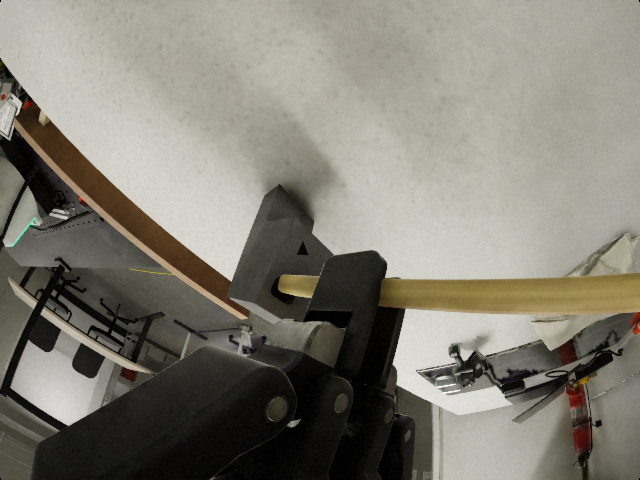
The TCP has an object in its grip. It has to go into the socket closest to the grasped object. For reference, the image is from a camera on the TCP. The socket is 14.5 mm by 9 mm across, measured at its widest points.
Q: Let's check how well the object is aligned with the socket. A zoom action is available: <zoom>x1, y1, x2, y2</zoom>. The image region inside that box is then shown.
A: <zoom>240, 240, 340, 340</zoom>
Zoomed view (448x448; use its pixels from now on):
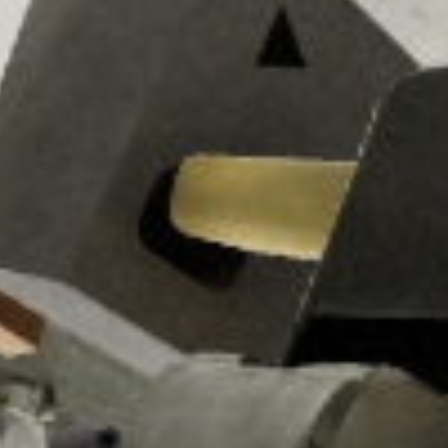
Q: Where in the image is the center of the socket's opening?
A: x=197, y=231
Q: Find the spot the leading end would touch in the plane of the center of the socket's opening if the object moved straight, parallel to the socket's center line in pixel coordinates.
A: x=200, y=201
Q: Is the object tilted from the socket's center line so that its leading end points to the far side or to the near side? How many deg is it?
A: Far side, 4°
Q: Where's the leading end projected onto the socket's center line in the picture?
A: x=210, y=232
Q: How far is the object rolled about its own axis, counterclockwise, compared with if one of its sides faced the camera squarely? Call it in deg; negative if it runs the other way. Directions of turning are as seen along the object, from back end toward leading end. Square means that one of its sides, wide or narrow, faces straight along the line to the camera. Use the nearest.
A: -8
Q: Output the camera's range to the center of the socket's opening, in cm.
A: 12.4 cm
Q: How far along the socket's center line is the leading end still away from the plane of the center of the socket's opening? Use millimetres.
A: 1.9 mm
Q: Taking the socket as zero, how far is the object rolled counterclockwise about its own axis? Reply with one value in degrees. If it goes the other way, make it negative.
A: 16
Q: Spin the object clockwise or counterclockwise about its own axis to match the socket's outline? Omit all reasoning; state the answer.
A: Clockwise
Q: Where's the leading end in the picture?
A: x=213, y=202
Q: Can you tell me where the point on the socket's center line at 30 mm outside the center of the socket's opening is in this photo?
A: x=431, y=260
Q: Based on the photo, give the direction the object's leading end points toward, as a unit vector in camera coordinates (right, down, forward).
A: [-0.69, 0.06, 0.72]
